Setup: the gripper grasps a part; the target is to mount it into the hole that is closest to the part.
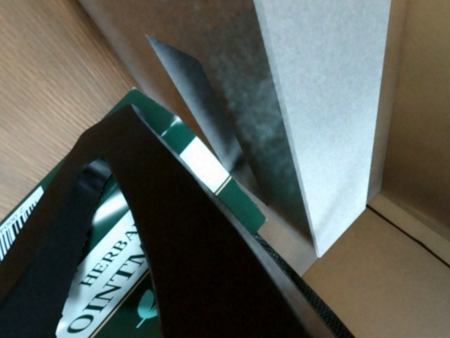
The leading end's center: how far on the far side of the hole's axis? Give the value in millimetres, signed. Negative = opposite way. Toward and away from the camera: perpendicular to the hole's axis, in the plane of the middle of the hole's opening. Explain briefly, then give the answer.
Leading end at [216, 165], hole at [219, 137]
Gap along the axis ≈ 7.3 mm
Pushed straight in, it lands at [232, 150]
Its miss has a component of 2.1 px to the near side
Scale that way ≈ 0.68 px/mm
Offset = 2.1 / 0.68 = 3.1 mm
Final answer: -3.1
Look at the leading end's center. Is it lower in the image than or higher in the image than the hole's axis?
Lower
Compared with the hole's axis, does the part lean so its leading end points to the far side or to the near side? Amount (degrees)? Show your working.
If it were straight, the part would be seen about 81° from end-on
It's seen about 85° from end-on
Its rear end leans 85 - 81 = 4° to the far side, so its leading end points to the near side
Final answer: Near side, 4 degrees
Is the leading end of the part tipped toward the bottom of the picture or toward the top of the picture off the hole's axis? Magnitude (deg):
Up, 7 degrees
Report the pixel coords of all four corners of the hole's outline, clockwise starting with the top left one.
[143, 32], [199, 60], [269, 208], [227, 173]
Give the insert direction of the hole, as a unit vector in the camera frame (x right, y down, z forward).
[0.72, -0.66, 0.19]
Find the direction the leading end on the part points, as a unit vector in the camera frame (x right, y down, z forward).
[0.65, -0.75, 0.13]
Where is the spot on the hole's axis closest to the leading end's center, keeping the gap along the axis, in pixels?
[202, 152]
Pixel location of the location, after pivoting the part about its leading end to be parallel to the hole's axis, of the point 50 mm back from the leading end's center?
[87, 280]
